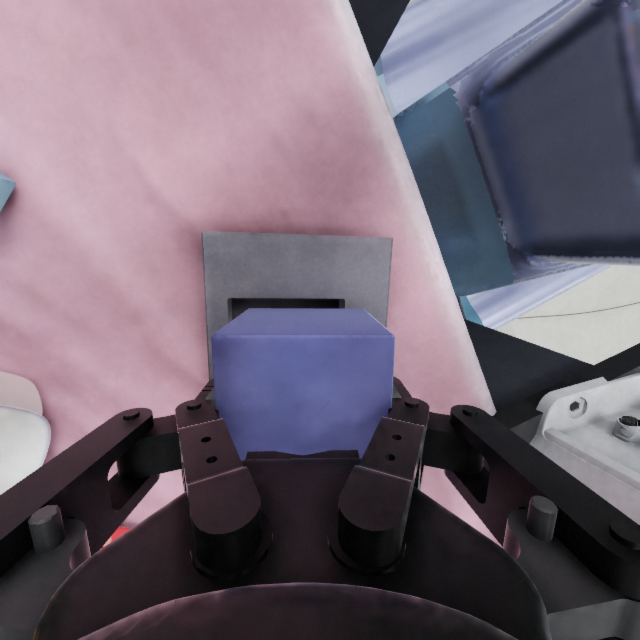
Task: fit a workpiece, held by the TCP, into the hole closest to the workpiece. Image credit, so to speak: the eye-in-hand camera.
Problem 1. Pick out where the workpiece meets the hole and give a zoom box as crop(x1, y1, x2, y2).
crop(170, 210, 430, 470)
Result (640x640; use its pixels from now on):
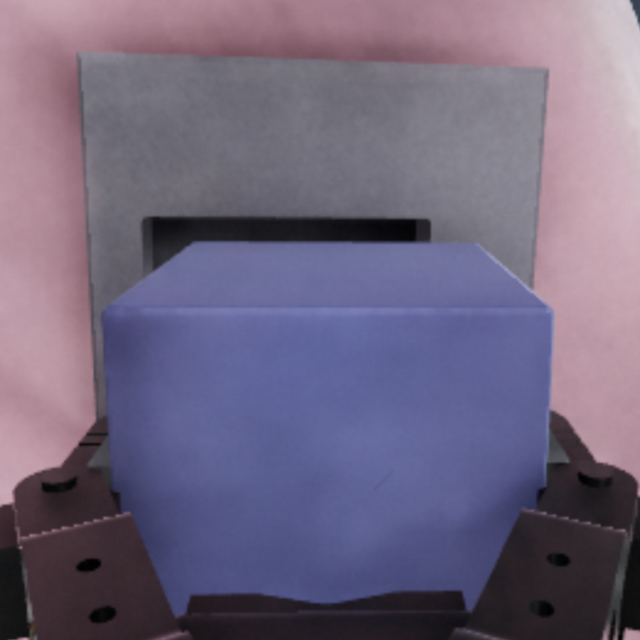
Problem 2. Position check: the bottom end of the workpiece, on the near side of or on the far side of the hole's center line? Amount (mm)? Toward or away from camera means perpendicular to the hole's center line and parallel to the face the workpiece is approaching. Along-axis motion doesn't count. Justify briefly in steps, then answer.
Leading end at (336, 388), hole at (289, 364)
Gap along the axis ≈ 6.3 mm
Pushed straight in, it lands at (333, 379)
Its miss has a component of 24.3 px to the far side
Scale that way ≈ 3.83 px/mm
Offset = 24.3 / 3.83 = 6.3 mm
=> far side, 6.3 mm
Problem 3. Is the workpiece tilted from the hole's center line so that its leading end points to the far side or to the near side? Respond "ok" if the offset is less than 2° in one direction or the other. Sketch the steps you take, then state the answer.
Leading end at (336, 388)
50 mm back along its center line: (332, 482)
If it were straight, that would be at (364, 490)
The difference has a component of 14.2 px to the near side
At about 5.12 px/mm, that's 14.2 / 5.12 = 2.8 mm
Its tail end leans asin(2.8 / 50) = 3° that way, so its leading end points to the far side
=> far side
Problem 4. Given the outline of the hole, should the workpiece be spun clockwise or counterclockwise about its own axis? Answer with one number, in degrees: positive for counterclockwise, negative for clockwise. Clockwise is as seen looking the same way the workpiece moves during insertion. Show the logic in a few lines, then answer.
Across its leading end, its midline runs from (196, 388) to (474, 388)
Matched to the hole, that would run from (196, 386) to (474, 390)
So it's rolled about 1° counterclockwise
=> -1
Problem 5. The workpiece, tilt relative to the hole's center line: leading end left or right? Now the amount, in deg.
right, 6°
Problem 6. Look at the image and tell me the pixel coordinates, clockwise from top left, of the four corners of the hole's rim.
(141, 216), (431, 218), (419, 492), (151, 505)
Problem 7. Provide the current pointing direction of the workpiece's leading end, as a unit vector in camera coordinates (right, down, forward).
[-0.03, -0.18, 0.98]
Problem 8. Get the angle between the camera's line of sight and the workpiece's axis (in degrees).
19°
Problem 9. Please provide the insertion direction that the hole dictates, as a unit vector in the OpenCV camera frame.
[-0.14, -0.21, 0.97]
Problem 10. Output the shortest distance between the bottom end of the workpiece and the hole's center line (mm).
11.7 mm
